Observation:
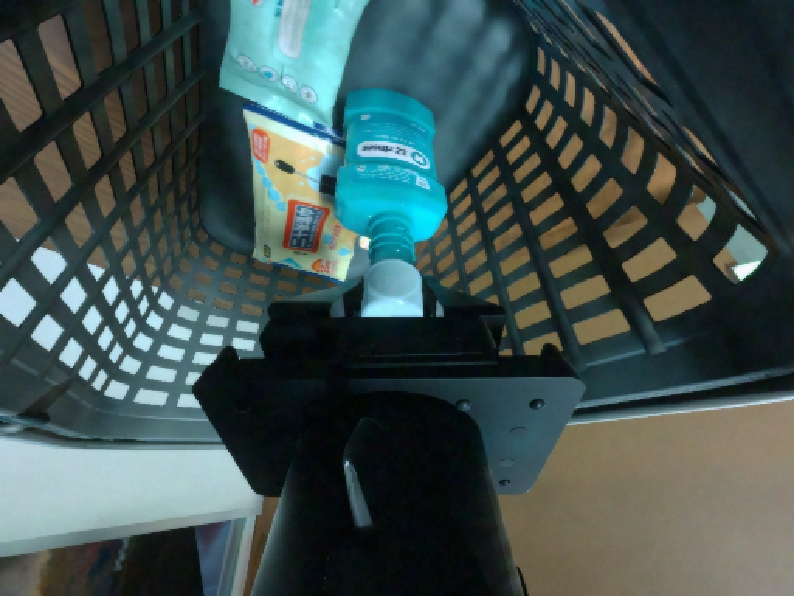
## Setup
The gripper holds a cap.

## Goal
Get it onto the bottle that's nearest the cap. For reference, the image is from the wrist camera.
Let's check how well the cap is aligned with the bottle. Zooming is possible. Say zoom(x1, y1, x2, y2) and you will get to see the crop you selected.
zoom(330, 210, 490, 370)
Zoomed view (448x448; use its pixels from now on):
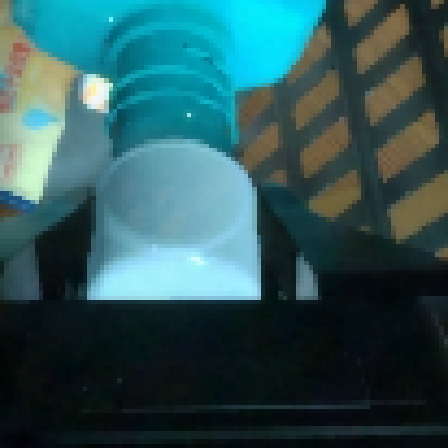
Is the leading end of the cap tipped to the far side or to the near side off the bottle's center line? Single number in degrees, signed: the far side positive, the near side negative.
+12
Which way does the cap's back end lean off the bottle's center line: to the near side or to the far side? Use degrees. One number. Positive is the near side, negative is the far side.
+12
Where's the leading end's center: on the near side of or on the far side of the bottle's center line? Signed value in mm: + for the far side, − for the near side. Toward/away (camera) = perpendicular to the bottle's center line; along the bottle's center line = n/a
+2
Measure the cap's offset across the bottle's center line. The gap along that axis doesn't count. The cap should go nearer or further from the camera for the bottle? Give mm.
Nearer, 2 mm.
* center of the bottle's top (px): [172, 156]
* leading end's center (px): [173, 191]
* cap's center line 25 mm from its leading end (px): [173, 283]
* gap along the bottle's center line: 8 mm
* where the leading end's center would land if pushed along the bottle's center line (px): [173, 162]
